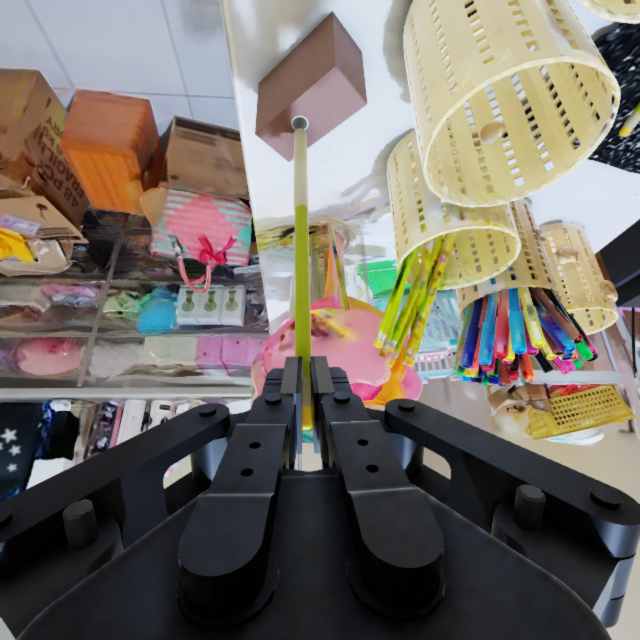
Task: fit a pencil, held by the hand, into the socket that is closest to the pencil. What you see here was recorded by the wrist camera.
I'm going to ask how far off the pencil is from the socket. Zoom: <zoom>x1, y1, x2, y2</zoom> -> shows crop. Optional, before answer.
<zoom>270, 70, 370, 170</zoom>
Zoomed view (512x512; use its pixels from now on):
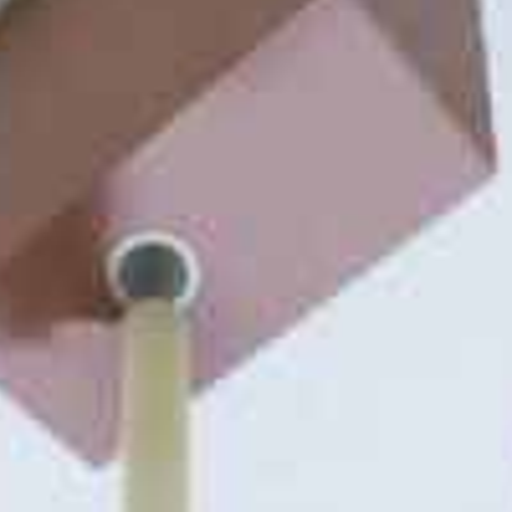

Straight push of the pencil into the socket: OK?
Not yet. Swing the pencil's back end 4° away from the camera, pivoting on its leading end. Shift the pencil 3.3 mm toward the camera. Then slide it straight in.

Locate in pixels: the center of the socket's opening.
[153, 275]

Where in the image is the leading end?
[154, 318]

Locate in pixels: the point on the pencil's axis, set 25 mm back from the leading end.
[156, 463]

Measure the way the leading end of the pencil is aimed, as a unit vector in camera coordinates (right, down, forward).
[-0.03, -0.88, 0.47]

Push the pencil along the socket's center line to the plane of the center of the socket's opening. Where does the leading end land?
[154, 299]

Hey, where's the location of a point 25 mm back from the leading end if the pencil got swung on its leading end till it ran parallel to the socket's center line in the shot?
[154, 475]
